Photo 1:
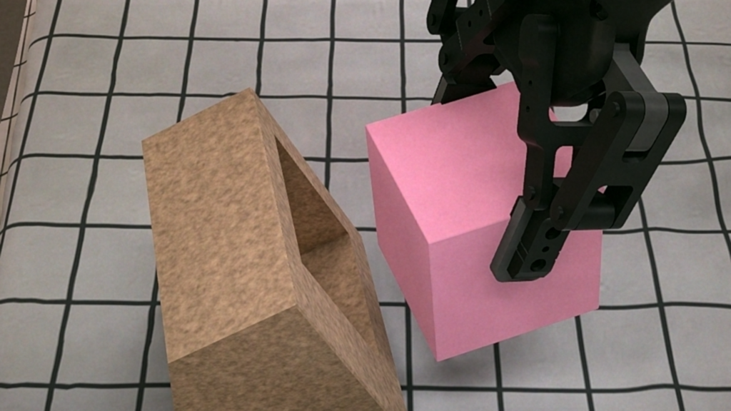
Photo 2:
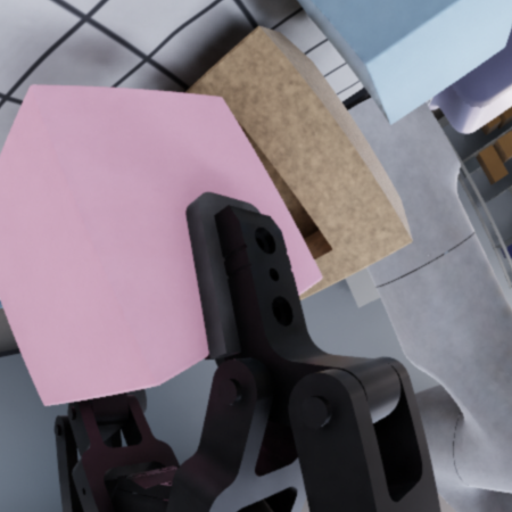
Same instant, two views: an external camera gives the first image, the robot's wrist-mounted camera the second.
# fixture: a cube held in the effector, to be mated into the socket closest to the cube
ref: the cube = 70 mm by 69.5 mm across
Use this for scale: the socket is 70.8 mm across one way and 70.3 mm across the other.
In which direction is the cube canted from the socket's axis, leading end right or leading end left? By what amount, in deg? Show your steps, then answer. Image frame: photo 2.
Leading end at (205, 229)
50 mm back along its center line: (93, 260)
If it were straight, that would be at (141, 304)
The difference has a component of 55.0 px left
At about 3.15 px/mm, that's 55.0 / 3.15 = 17.5 mm
Its rear end leans asin(17.5 / 50) = 20° that way, so its leading end points right
Final answer: 20 degrees right
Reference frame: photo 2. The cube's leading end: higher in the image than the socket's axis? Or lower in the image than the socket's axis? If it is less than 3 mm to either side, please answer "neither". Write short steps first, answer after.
Leading end at (205, 229), socket at (223, 225)
Gap along the axis ≈ 27.5 mm
Pushed straight in, it lands at (227, 202)
Its miss has a component of 22.8 px up in the image
Scale that way ≈ 2.06 px/mm
Offset = 22.8 / 2.06 = 11.1 mm
Final answer: higher
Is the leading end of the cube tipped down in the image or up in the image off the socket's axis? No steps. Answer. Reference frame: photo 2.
down
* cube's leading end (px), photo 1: (400, 243)
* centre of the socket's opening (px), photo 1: (327, 247)
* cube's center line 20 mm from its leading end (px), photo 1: (447, 229)
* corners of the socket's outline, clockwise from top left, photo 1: (273, 133), (349, 233), (380, 360), (301, 262)
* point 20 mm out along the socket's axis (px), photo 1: (371, 226)
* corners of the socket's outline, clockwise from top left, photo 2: (127, 203), (232, 114), (333, 249), (213, 311)
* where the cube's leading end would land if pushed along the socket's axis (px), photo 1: (338, 272)
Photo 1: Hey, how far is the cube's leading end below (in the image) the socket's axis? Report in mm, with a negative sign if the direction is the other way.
+11.1
